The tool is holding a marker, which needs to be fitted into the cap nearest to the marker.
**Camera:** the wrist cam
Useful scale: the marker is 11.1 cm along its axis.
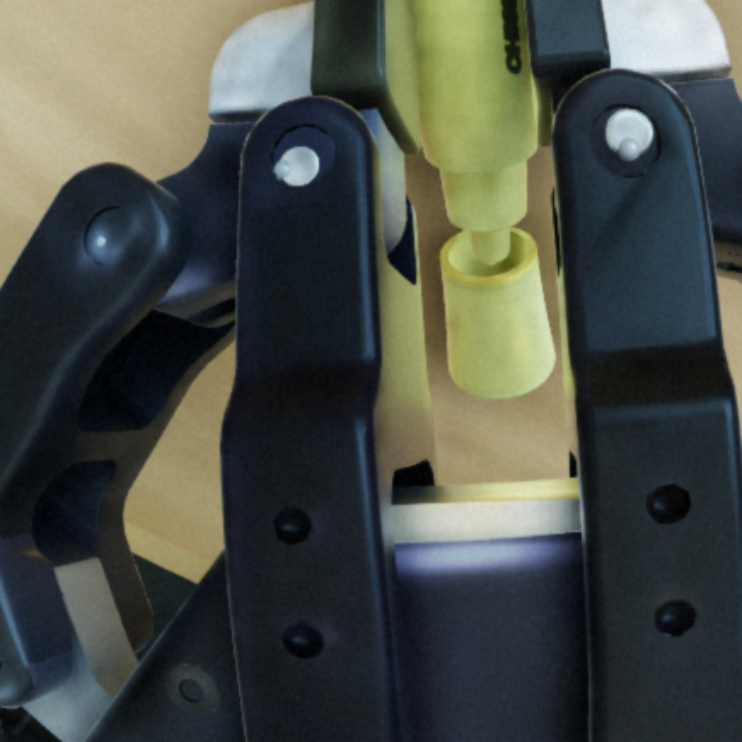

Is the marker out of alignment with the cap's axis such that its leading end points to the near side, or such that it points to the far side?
Near side
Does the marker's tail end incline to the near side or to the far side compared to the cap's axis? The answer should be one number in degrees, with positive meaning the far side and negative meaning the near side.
4
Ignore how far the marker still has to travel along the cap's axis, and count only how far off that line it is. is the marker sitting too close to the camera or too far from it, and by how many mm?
too close to the camera, 6.9 mm
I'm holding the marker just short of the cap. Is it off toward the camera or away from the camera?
It's off toward the camera.
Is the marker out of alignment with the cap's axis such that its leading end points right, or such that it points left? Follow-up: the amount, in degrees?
Left, 1°
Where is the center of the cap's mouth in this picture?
(488,251)
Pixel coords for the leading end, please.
(492,265)
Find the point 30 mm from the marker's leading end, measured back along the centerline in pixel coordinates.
(474,73)
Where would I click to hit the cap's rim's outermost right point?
(527,246)
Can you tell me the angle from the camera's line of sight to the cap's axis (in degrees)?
54°
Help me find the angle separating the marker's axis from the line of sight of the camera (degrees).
57°
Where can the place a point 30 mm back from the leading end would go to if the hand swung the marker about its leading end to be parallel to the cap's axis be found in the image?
(469,80)
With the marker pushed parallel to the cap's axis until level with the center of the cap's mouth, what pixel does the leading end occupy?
(494,278)
